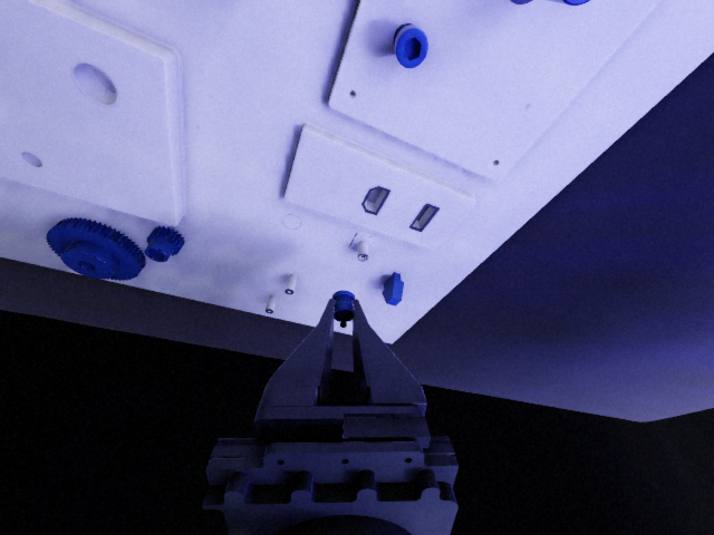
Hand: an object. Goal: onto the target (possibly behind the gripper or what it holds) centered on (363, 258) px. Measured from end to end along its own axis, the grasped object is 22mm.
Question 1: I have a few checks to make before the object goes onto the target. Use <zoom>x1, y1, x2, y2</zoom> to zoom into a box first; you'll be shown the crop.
<zoom>280, 230, 430, 380</zoom>
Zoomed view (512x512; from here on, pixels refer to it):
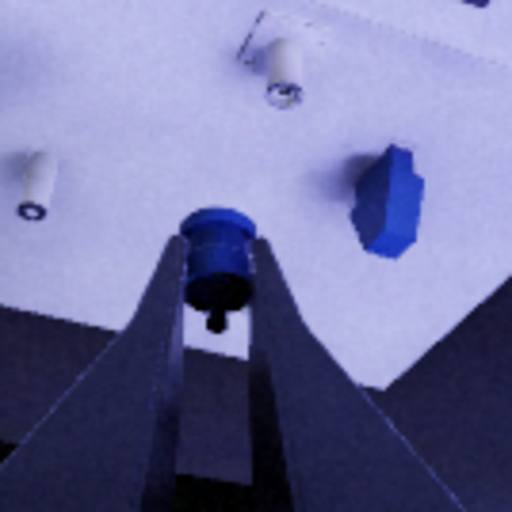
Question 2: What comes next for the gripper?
Shift the object 13 mm right and 5 mm to the far side. Then slide it straight on.
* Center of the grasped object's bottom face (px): (217, 229)
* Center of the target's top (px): (284, 96)
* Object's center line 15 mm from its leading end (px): (216, 295)
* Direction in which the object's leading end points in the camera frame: [-0.01, -0.72, 0.70]
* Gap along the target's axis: 40 mm
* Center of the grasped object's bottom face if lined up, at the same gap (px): (284, 245)
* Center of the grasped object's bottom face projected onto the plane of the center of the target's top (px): (226, 80)
